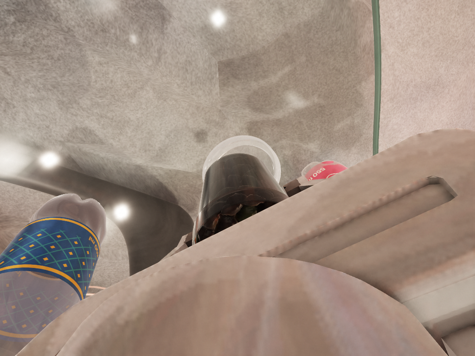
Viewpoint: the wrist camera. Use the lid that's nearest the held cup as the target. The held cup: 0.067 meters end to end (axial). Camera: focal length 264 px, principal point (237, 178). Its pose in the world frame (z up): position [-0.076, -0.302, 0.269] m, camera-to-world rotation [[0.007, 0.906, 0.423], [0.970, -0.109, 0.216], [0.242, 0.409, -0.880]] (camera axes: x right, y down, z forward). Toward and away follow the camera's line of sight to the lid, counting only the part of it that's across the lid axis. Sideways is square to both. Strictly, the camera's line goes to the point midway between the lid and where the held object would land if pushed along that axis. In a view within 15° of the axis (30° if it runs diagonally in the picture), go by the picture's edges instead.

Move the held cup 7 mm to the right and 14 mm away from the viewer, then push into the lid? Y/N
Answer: No. Swing the held cup's back end 9 degrees to the right and 3 degrees toward the viewer, pivoting on its leading end. Then make that move, and push it straight in.
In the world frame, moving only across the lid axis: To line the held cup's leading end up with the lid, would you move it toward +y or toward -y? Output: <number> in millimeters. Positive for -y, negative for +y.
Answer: -13
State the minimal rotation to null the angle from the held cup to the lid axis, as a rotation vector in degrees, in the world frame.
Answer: [-7, -7, 0]
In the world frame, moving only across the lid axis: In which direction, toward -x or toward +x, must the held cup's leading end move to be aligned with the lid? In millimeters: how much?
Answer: 9 mm +x
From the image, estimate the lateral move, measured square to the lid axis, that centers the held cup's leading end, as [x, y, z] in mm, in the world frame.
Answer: [9.2, 12.5, 0.0]
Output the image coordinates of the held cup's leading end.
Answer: (236, 181)
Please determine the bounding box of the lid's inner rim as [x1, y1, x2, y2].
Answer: [210, 145, 276, 207]
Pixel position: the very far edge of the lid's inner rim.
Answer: (258, 202)
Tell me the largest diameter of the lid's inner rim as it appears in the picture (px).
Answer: 69
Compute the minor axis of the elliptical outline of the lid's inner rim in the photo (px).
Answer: 60
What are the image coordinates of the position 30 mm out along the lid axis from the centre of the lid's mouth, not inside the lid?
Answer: (254, 194)
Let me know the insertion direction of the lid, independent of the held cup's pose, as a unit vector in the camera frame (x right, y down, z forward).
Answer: [-0.24, -0.41, 0.88]
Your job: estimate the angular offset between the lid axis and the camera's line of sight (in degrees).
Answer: 29
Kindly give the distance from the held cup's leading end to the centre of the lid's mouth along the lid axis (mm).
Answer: 24
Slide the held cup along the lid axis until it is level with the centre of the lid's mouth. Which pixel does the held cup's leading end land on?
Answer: (230, 169)
